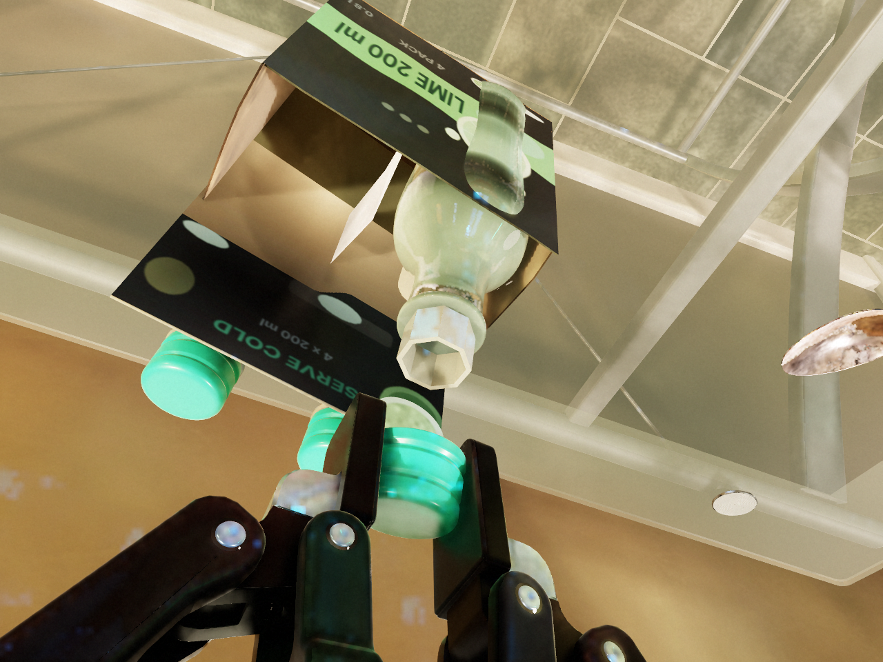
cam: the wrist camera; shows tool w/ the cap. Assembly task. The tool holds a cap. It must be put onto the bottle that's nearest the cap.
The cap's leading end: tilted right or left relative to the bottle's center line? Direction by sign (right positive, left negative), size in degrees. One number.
0

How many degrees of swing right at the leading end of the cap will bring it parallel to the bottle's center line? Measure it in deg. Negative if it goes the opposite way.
0

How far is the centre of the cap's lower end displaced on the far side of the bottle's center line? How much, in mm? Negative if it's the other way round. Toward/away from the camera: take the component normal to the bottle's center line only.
4

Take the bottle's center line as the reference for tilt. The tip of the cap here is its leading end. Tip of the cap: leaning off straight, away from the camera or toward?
Toward
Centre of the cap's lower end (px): [414, 453]
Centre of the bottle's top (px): [433, 364]
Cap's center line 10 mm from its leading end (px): [406, 491]
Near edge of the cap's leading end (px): [419, 427]
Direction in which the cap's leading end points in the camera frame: [0.15, -0.76, 0.63]
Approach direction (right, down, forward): [0.13, -0.65, 0.75]
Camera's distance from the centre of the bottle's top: 16.1 cm
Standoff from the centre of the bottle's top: 27 mm
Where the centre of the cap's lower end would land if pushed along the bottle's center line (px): [430, 375]
